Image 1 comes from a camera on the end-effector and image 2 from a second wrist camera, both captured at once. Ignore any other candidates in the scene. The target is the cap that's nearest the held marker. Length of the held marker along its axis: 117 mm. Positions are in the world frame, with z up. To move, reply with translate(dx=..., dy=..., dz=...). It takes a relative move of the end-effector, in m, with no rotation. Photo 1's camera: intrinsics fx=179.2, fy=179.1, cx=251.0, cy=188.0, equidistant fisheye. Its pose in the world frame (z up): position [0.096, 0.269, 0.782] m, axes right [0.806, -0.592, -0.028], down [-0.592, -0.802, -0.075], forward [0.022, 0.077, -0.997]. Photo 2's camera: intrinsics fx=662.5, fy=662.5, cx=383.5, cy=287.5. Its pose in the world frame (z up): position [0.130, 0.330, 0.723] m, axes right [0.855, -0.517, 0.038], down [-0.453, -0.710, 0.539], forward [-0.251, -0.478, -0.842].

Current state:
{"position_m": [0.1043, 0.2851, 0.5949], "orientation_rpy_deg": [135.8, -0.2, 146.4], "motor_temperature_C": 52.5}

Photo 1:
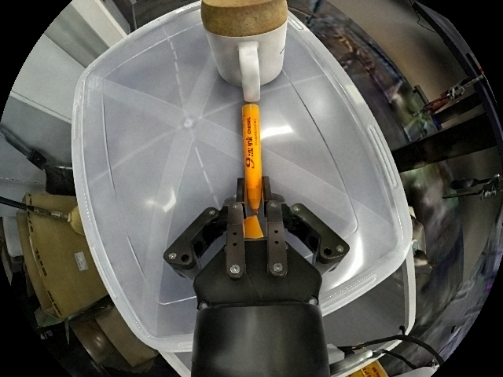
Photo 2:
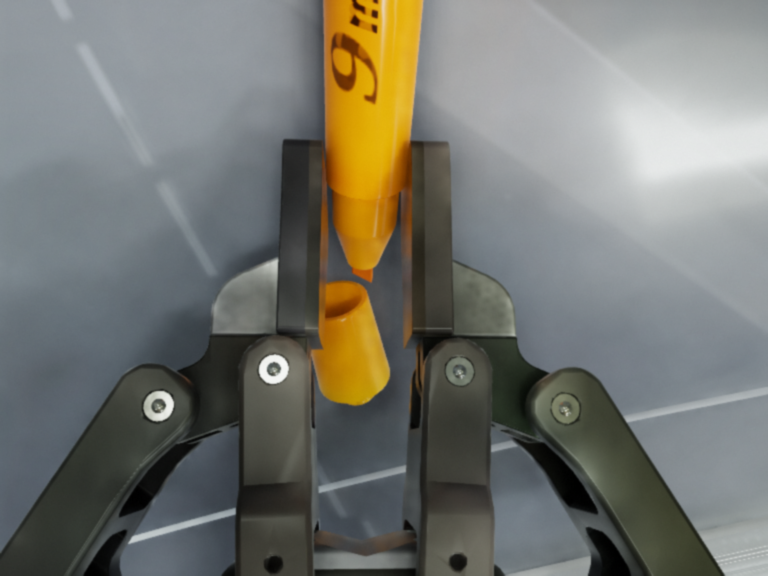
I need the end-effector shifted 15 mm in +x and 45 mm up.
translate(dx=0.0150, dy=0.0000, dz=0.0450)
